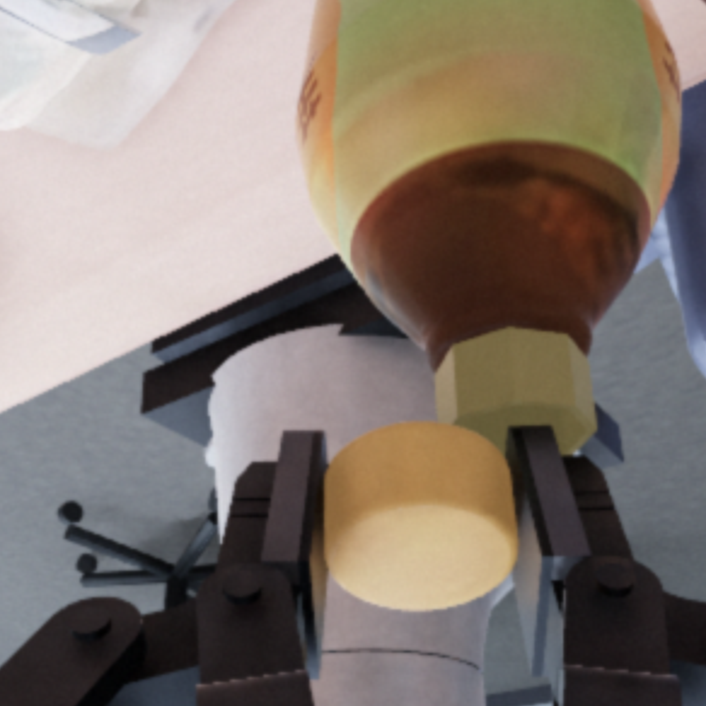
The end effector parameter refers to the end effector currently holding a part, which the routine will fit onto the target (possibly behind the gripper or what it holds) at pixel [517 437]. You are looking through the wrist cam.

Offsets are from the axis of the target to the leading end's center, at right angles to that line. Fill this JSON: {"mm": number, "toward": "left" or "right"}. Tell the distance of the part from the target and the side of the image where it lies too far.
{"mm": 16.9, "toward": "left"}

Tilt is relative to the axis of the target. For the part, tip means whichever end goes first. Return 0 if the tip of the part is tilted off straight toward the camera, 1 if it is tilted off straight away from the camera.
1

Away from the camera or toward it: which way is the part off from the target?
away

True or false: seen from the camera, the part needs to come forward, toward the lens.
True
